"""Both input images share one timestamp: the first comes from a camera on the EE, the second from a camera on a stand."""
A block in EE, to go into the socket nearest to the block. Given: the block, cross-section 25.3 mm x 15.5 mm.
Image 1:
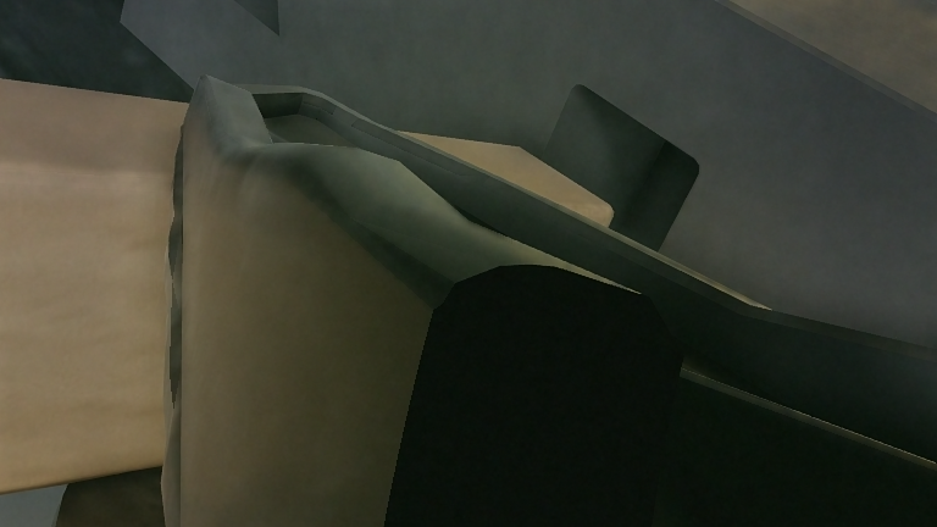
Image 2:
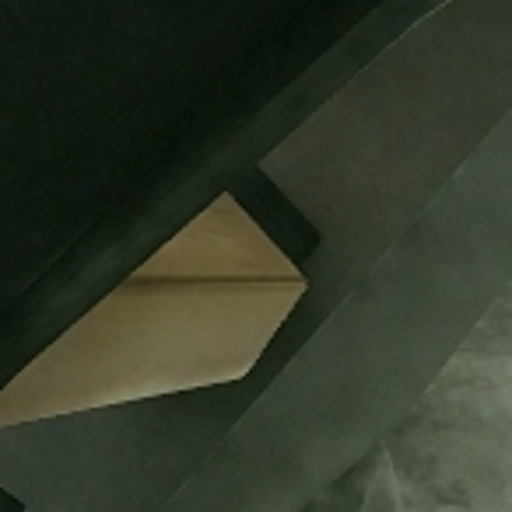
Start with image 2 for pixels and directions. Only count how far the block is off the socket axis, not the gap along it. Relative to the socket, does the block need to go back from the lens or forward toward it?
Back from the lens, 3.8 mm.

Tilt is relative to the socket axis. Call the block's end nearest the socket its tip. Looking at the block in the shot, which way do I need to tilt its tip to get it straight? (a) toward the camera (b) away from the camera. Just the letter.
b

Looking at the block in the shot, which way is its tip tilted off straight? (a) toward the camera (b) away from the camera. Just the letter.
a

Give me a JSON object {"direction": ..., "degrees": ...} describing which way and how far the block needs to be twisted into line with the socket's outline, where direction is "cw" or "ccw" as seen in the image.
{"direction": "cw", "degrees": 4}

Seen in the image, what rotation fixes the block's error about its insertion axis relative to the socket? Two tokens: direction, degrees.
clockwise 4

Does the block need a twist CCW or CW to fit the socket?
It needs a 4° twist CW.

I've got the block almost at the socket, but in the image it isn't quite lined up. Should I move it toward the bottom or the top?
top

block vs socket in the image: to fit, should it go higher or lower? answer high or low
high

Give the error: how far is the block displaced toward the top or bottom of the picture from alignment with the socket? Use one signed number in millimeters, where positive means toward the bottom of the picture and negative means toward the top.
+6.3 mm
